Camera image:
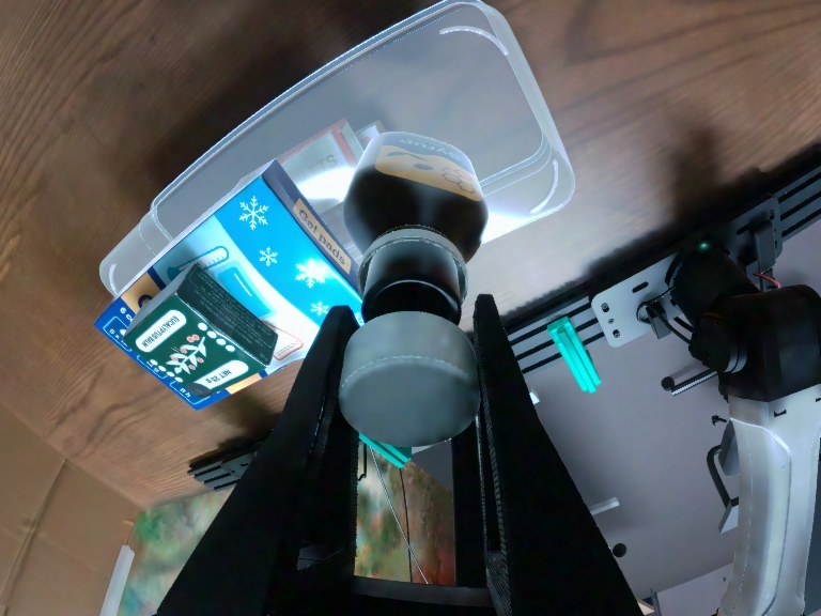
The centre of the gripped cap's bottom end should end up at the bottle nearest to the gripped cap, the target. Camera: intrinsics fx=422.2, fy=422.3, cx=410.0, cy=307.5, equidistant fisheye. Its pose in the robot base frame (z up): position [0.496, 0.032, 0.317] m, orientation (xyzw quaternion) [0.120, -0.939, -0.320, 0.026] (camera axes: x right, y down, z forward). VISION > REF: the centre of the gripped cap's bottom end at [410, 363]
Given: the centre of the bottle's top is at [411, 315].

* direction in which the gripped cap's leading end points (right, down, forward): [0.01, -0.59, 0.80]
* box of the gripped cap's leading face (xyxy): [344, 310, 475, 405]
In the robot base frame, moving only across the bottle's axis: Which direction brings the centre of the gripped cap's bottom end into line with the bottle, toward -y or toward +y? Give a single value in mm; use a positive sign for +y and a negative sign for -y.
-5.0
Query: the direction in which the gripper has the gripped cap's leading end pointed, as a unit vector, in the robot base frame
[0.01, 0.02, -1.00]
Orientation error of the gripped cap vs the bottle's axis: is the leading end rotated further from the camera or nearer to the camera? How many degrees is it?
further, 1.0°
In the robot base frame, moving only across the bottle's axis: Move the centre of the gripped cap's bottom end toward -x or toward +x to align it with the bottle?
+x
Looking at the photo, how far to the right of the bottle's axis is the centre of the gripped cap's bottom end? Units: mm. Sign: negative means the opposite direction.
0.2
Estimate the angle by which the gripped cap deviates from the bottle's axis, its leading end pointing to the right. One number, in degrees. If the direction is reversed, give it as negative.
-0.7
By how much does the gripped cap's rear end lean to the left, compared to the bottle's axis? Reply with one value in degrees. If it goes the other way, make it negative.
-0.7
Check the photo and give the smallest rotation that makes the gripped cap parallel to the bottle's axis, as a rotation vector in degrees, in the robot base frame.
[-1, 1, 0]
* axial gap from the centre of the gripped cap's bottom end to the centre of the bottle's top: 11.4 mm
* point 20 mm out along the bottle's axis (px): [408, 374]
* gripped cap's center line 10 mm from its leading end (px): [409, 395]
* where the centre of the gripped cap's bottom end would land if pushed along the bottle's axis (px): [411, 331]
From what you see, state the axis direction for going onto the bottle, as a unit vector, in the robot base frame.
[0.00, 0.00, -1.00]
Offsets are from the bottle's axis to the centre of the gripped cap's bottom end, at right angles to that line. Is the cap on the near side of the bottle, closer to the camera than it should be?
No
